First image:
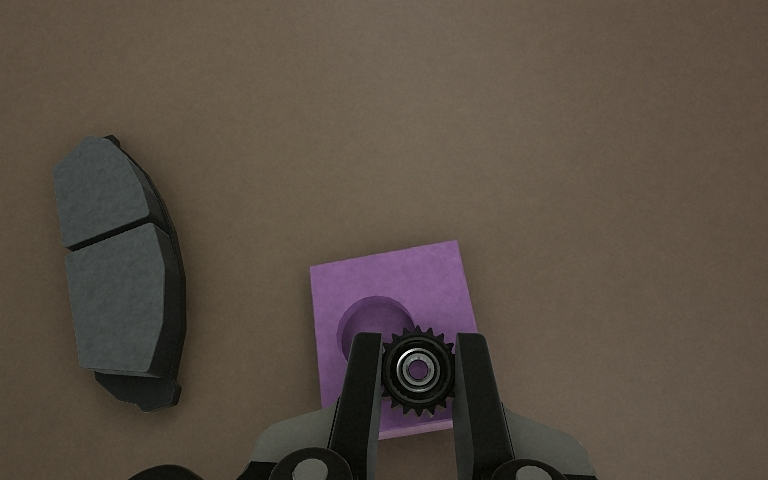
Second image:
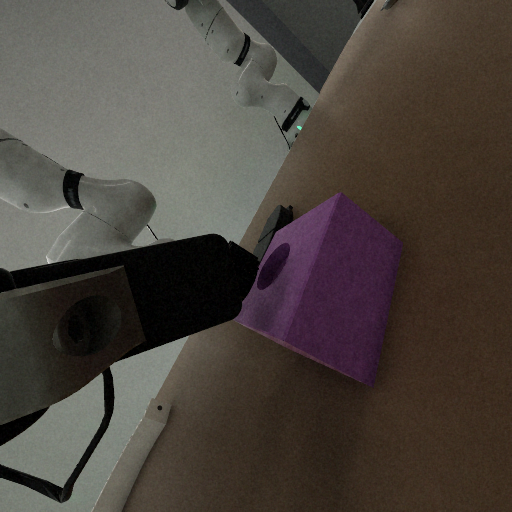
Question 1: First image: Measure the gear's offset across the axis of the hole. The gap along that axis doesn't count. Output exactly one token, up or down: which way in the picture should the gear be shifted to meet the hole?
up

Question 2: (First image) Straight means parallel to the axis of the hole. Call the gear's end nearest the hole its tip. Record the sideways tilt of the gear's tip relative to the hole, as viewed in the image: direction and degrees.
Left, 5°

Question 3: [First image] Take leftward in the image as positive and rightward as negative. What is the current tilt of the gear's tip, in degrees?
5°

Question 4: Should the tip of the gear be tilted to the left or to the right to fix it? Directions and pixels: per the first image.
The tip should be tilted to the right.

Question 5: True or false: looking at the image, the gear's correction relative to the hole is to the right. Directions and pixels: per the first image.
False

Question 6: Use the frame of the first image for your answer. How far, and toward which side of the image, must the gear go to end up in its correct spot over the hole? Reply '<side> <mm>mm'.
left 11.7mm
